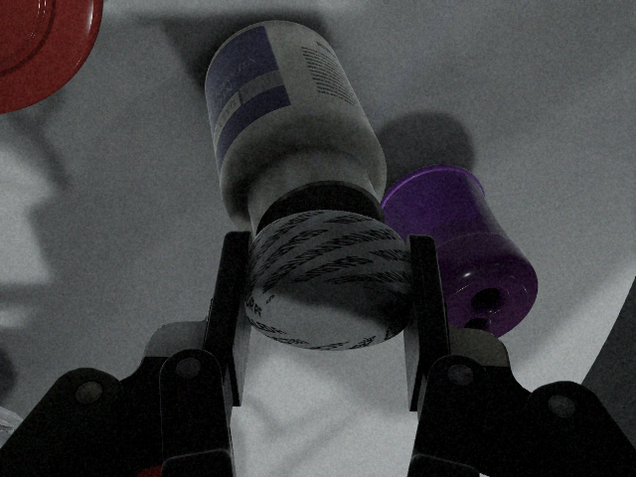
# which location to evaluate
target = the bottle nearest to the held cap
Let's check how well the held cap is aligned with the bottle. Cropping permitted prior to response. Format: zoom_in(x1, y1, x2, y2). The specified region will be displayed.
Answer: zoom_in(190, 100, 450, 360)
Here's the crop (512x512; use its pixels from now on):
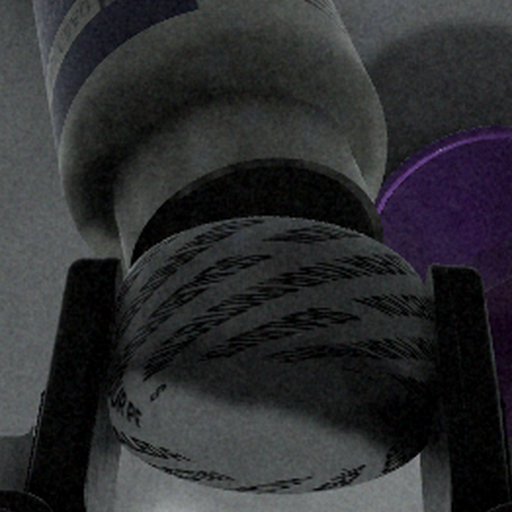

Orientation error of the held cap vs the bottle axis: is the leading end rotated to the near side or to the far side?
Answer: near side
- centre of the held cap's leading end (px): (274, 308)
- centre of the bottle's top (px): (258, 264)
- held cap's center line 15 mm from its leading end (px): (270, 414)
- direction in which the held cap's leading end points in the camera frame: [0.04, -0.82, 0.57]
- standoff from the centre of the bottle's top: 8.3 mm
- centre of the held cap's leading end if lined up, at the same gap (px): (271, 306)
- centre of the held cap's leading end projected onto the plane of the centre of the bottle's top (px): (260, 265)
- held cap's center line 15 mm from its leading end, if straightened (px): (301, 392)
